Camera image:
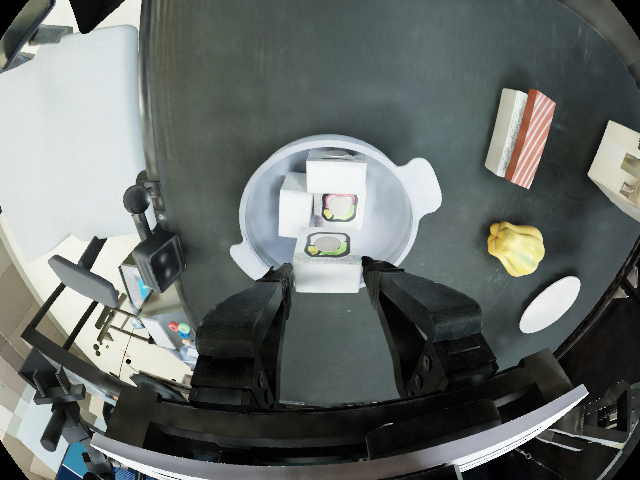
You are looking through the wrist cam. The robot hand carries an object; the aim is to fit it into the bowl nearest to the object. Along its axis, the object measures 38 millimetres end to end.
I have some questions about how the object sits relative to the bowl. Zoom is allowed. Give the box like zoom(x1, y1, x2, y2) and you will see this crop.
zoom(210, 30, 540, 360)
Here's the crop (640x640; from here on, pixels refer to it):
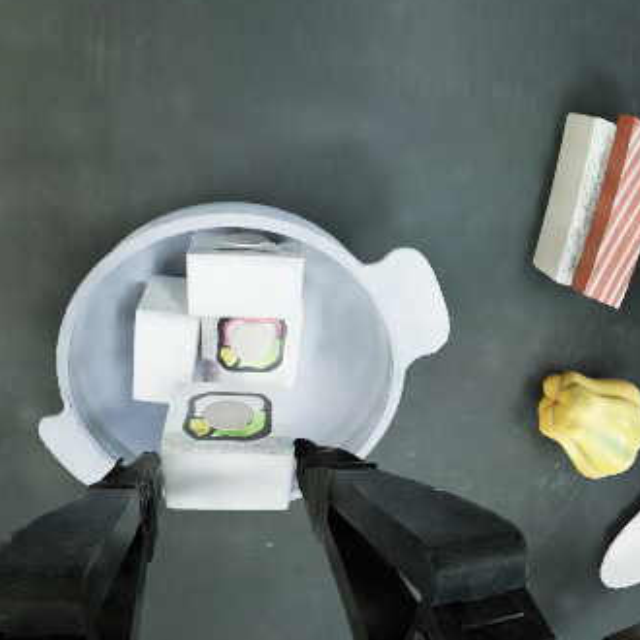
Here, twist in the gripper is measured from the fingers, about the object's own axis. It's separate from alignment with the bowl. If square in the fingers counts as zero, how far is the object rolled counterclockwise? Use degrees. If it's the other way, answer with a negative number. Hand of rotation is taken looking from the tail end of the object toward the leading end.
0
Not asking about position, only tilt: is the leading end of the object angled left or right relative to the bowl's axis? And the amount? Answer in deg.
0 deg
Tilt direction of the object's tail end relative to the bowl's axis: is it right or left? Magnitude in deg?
0 deg
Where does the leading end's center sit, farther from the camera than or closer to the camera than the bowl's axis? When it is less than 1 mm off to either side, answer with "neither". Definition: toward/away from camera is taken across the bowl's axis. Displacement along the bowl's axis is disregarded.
farther
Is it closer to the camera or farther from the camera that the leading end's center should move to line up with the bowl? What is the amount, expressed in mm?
closer, 8 mm
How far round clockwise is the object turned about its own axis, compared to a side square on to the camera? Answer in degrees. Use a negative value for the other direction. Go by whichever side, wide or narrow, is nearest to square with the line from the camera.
-2
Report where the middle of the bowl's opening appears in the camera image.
[231, 387]
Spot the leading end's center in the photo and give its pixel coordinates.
[229, 409]
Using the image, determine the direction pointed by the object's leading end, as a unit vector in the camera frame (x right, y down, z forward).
[0.04, -0.56, 0.83]
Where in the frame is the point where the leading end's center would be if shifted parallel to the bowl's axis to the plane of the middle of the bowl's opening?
[229, 406]
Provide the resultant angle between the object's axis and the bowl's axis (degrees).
1 deg
